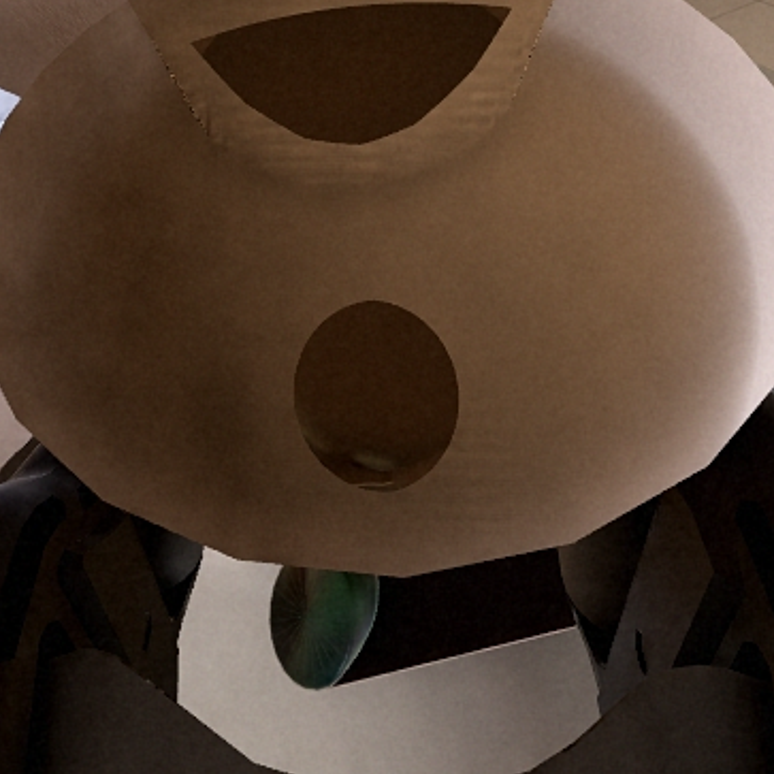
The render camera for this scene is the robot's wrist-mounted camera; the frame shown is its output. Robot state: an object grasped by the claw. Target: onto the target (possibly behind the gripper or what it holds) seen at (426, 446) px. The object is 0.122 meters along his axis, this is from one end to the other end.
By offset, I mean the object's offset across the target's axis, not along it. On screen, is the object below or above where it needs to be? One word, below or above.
above
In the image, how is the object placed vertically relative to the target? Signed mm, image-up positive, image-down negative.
+19.3 mm
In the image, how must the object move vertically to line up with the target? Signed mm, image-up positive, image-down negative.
-19.3 mm
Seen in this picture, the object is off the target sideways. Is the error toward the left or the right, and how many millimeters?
Toward the left, 3.9 mm
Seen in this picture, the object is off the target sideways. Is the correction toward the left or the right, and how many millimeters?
Toward the right, 3.9 mm
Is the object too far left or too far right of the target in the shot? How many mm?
Left, 3.9 mm
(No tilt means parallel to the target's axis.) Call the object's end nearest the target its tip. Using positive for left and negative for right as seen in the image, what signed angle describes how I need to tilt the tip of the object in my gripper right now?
-14°
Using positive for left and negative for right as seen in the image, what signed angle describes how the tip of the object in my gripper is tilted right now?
14°
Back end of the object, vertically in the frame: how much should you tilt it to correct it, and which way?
6°, up
